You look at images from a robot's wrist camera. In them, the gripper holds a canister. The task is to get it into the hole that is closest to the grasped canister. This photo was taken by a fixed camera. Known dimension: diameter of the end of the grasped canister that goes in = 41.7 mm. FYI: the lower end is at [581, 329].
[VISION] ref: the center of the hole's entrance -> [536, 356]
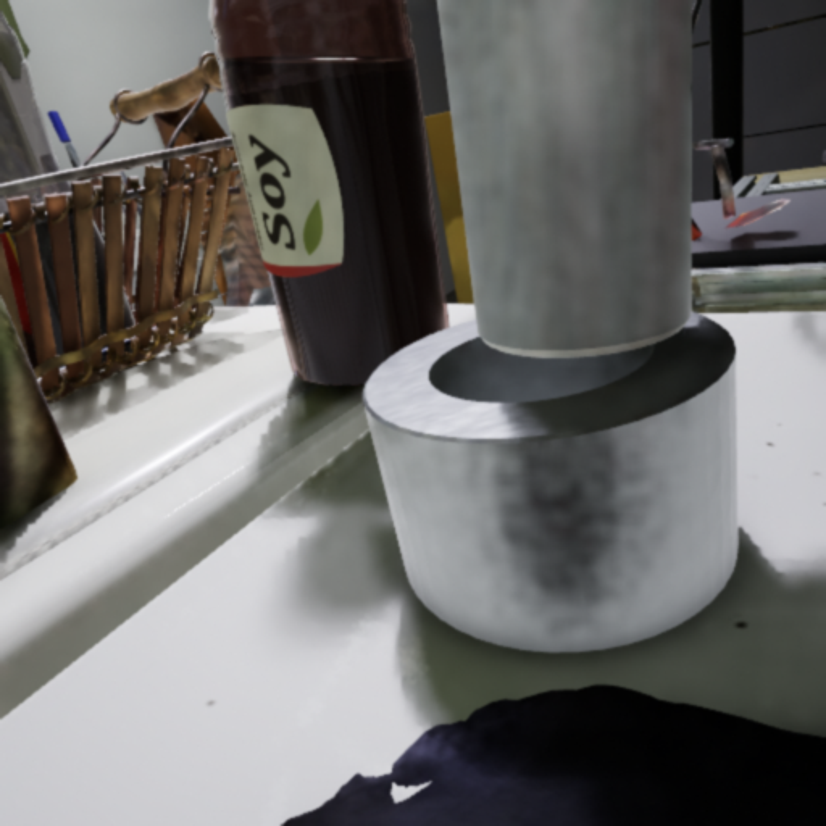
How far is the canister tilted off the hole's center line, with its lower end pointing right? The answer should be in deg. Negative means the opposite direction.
-1.9
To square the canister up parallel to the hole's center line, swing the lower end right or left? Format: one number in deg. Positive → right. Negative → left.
1.9
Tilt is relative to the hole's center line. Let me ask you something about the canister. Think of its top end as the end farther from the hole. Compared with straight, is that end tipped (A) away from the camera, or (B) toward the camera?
A
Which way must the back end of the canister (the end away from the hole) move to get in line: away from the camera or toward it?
Toward it
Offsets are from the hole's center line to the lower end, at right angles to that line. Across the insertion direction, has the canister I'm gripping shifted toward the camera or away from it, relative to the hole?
It has shifted away from the camera.
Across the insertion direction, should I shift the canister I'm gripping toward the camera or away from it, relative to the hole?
I should shift it toward the camera.
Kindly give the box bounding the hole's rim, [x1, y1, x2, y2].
[429, 319, 653, 402]
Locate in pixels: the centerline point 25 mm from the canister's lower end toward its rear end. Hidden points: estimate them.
[572, 203]
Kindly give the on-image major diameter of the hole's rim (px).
227
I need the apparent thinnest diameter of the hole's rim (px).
77
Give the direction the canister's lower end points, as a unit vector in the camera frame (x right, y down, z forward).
[0.16, 0.92, 0.36]
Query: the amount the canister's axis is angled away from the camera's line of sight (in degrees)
74.2
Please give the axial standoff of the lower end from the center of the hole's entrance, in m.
0.0036
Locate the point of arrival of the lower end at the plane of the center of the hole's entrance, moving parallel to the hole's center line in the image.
[583, 346]
